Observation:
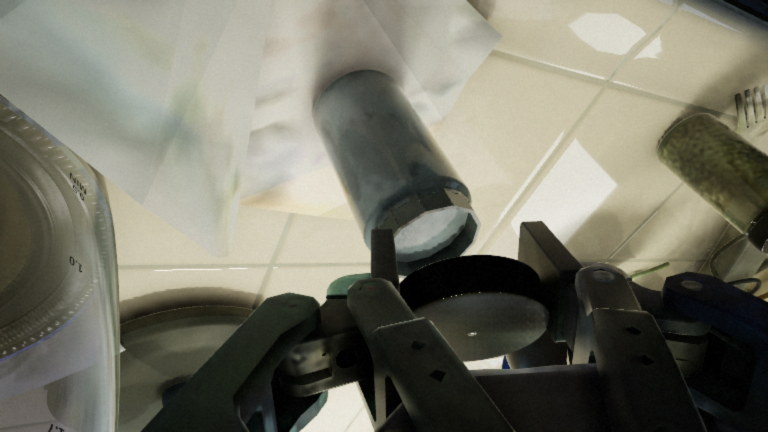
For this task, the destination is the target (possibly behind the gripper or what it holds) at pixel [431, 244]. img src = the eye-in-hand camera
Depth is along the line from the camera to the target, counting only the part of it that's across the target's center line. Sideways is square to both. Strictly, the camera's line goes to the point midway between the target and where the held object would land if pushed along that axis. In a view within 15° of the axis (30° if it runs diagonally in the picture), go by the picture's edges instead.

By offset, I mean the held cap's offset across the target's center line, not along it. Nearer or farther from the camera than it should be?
nearer
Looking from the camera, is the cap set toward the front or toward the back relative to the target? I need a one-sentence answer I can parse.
It is set toward the front.
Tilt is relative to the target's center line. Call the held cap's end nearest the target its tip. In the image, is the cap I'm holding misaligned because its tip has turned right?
Yes
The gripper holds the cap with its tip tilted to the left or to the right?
The tip is tilted to the right.
